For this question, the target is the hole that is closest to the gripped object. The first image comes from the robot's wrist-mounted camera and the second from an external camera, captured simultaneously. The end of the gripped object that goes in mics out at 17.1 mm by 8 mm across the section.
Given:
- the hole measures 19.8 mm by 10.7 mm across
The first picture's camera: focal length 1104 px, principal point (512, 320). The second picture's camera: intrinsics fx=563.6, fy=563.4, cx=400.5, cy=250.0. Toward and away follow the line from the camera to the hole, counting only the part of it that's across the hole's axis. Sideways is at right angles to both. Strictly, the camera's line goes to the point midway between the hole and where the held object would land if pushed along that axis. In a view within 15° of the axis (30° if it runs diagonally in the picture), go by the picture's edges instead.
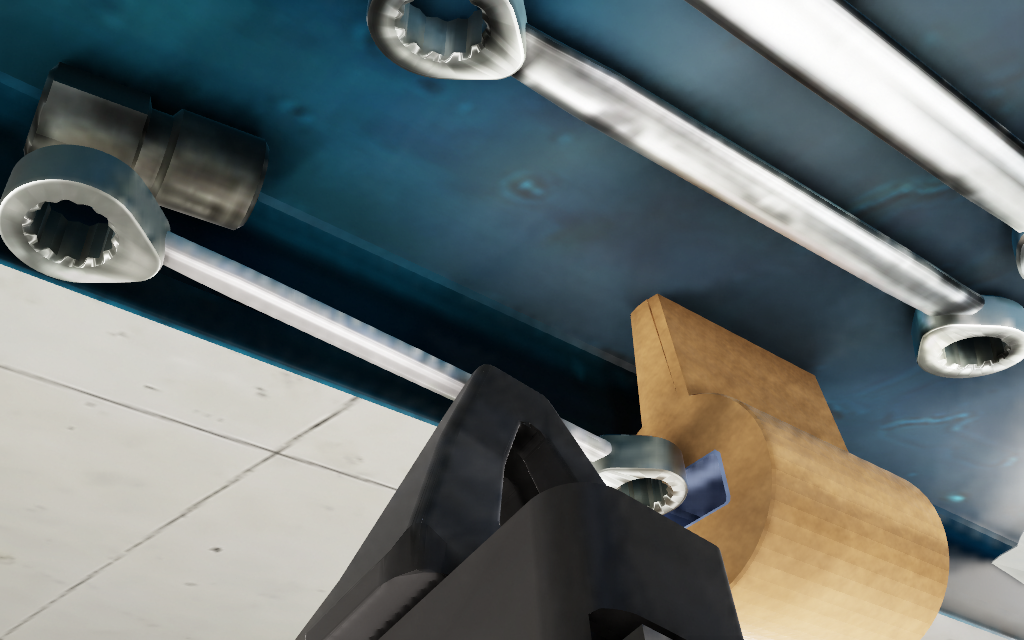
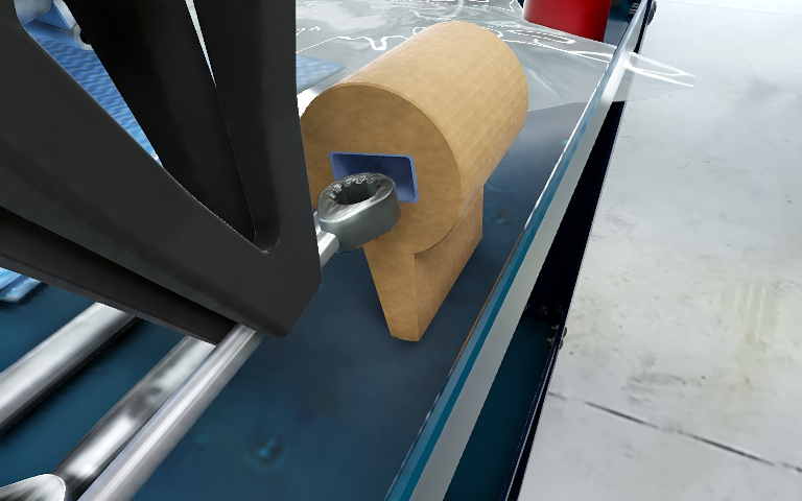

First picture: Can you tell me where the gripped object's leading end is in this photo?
(672, 492)

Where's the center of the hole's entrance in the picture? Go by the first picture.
(682, 499)

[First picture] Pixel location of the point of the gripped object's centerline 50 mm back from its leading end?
(460, 395)

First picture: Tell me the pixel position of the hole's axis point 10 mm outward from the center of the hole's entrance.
(645, 485)

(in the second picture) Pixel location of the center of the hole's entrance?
(373, 177)

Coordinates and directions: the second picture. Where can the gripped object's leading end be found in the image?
(376, 186)

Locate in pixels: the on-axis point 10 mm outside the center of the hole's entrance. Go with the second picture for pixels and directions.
(352, 197)

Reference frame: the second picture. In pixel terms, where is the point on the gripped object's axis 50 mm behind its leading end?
(244, 343)

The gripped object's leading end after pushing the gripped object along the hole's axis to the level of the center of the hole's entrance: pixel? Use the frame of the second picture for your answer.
(379, 184)

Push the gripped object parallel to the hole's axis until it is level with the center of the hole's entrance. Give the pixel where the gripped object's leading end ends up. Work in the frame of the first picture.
(676, 494)

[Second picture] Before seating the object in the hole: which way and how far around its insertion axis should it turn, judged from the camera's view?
clockwise 2°

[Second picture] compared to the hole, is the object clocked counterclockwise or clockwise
counterclockwise

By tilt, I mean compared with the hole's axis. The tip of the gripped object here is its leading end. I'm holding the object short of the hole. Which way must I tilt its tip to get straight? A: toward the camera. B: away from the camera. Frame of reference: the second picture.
B

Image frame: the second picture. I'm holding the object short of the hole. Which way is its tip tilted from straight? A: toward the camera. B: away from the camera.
A

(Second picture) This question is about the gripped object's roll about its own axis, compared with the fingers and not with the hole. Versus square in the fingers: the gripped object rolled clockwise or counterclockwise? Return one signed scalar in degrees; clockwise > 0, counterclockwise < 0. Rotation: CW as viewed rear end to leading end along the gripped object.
8

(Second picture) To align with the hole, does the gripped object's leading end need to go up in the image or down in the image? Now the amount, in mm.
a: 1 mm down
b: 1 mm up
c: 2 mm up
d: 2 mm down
c

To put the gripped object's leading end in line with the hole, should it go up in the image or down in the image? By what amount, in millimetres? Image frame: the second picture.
Up, 2 mm
